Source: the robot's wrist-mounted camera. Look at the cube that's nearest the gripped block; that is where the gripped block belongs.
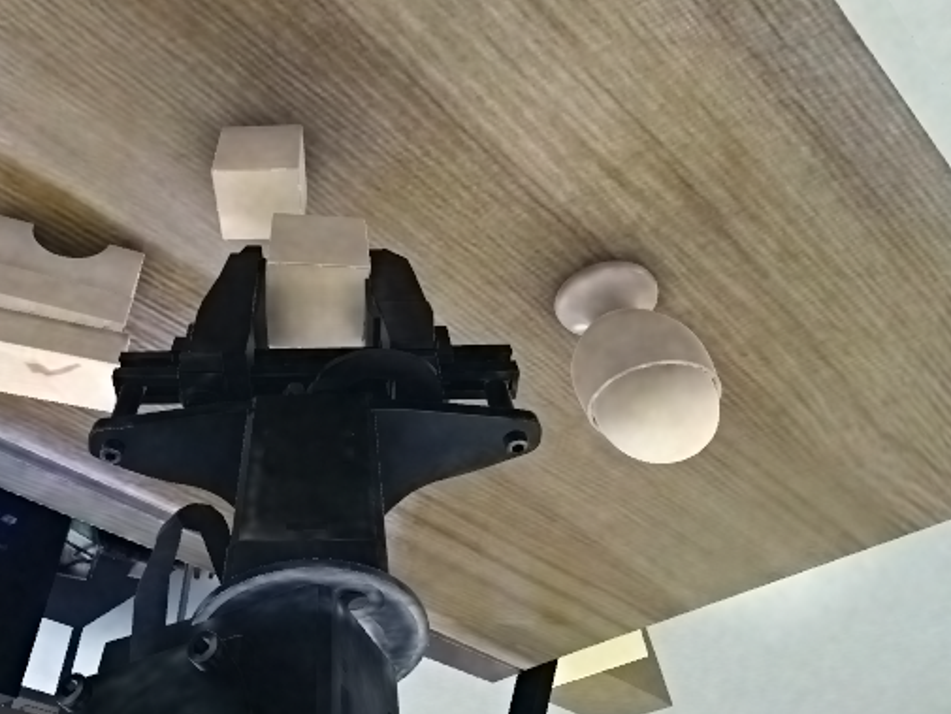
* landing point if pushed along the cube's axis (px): x=317, y=214

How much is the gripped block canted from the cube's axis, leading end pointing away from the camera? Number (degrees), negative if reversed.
9

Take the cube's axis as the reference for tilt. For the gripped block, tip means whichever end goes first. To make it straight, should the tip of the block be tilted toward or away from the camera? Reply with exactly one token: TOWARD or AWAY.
TOWARD

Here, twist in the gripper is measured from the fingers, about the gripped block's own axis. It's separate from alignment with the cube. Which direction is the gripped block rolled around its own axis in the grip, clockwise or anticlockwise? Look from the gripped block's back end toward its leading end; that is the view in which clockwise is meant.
clockwise
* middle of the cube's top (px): x=259, y=206

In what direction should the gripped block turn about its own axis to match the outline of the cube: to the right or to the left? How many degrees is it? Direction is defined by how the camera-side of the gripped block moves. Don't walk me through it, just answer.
left, 6°

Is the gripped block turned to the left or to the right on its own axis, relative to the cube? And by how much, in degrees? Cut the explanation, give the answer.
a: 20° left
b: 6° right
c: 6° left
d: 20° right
b
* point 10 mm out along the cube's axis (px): x=256, y=223
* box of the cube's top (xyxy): [210, 167, 304, 241]
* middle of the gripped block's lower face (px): x=316, y=253

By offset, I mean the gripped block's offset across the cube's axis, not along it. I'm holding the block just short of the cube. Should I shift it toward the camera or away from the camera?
I should shift it toward the camera.

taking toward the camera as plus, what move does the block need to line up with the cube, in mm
+1.5 mm
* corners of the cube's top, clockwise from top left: x=210, y=171, x=299, y=167, x=304, y=238, x=221, y=241
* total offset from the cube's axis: 20.3 mm
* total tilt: 9°
